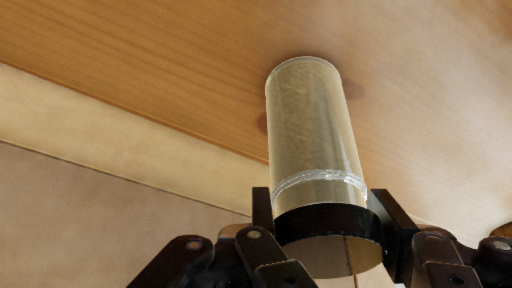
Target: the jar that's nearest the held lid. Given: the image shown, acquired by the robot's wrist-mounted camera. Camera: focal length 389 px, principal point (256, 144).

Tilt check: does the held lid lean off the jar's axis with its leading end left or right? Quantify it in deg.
1 deg right

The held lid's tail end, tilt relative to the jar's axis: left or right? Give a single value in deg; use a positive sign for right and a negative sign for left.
-1

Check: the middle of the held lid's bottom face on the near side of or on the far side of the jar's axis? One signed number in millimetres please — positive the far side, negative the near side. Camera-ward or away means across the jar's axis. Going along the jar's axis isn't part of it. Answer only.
-11.1

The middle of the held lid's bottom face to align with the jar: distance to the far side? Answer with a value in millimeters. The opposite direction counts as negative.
11.1
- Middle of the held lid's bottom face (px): (323, 230)
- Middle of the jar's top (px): (322, 224)
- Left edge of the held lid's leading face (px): (268, 234)
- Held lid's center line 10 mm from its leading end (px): (326, 253)
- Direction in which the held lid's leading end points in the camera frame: [0.00, -0.79, 0.62]
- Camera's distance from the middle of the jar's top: 17.6 cm
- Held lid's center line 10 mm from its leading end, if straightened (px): (327, 253)
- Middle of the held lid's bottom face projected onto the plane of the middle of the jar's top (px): (321, 212)
